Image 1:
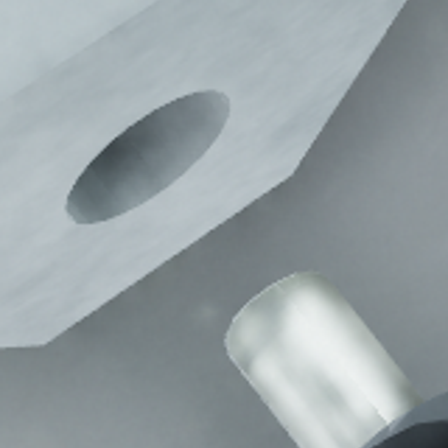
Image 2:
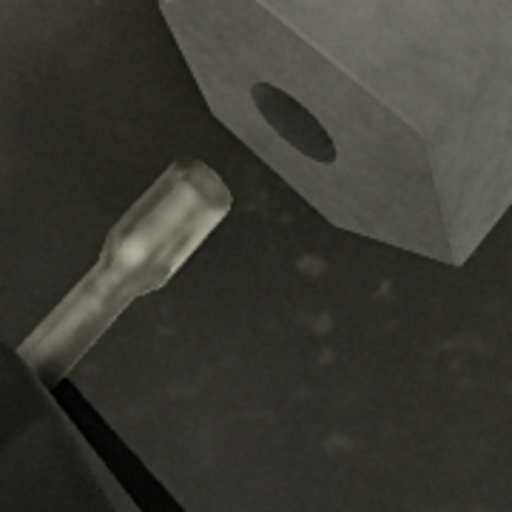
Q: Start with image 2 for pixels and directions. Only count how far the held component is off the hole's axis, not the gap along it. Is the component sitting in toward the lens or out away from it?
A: out

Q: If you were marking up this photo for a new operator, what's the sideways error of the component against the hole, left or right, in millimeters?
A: Left, 3 mm

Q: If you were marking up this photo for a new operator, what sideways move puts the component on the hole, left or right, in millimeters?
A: Right, 3 mm

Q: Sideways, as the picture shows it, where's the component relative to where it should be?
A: Too far left

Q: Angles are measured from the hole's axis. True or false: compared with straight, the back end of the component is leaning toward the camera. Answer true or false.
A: true

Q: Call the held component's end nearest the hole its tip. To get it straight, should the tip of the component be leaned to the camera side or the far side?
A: Lean it 3.2° to the camera side.

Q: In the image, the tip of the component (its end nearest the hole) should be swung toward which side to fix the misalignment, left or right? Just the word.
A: right

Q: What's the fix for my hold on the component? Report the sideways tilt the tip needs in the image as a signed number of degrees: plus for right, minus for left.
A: 2.3°

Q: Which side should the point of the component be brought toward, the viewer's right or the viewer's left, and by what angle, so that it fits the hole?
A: The viewer's right, 2.3°
